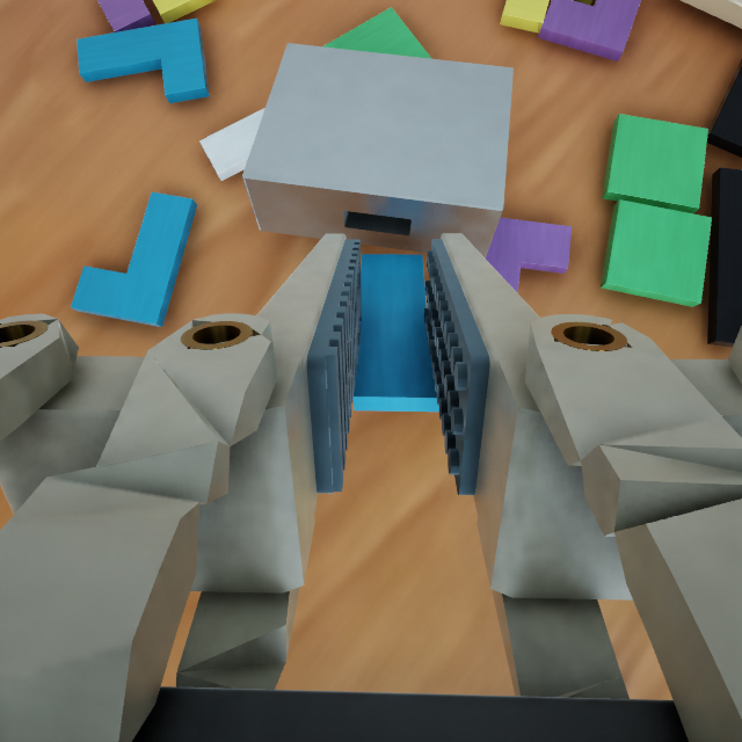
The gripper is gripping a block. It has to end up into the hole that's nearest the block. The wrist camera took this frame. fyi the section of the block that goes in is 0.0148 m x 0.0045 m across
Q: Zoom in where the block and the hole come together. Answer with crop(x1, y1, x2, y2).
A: crop(200, 130, 580, 510)
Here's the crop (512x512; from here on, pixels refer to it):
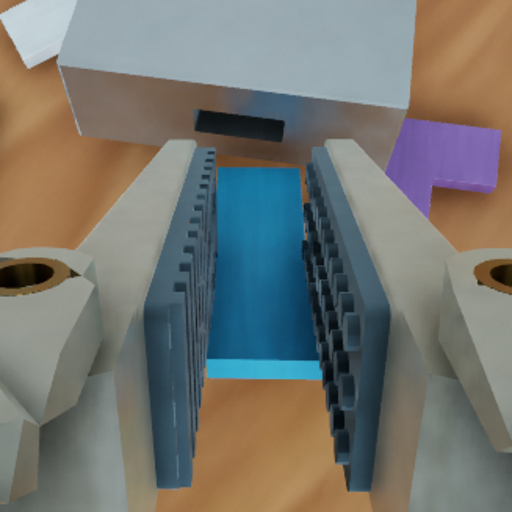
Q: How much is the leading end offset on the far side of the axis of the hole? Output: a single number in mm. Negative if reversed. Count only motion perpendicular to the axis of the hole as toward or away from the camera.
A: +6
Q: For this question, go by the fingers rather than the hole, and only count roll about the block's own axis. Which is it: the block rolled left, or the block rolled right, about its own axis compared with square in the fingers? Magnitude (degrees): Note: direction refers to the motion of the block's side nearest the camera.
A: 1° right
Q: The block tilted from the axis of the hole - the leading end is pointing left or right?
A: Left
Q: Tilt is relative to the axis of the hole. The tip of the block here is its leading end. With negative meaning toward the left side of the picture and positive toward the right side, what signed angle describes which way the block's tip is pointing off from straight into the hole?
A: -6°
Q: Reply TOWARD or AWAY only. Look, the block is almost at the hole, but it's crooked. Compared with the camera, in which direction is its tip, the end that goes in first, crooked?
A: AWAY
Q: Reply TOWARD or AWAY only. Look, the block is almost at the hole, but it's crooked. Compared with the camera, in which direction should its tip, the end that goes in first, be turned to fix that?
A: TOWARD
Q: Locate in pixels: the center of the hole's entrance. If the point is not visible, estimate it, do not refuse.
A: (238, 126)
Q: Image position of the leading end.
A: (258, 177)
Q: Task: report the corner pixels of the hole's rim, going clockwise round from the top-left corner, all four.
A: (192, 108), (284, 120), (282, 142), (194, 131)
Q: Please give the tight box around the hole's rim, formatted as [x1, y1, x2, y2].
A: [192, 108, 284, 142]
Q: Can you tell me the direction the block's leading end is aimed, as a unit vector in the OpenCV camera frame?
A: [0.02, -0.74, 0.67]
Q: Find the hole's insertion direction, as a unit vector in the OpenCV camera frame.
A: [0.16, -0.91, 0.38]
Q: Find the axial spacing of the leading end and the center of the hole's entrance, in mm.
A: 6
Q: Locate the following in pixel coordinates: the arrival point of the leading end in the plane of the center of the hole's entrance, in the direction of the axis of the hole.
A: (263, 150)
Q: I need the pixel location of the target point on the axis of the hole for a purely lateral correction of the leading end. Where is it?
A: (233, 153)
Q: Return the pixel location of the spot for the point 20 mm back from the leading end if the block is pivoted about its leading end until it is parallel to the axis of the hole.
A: (241, 273)
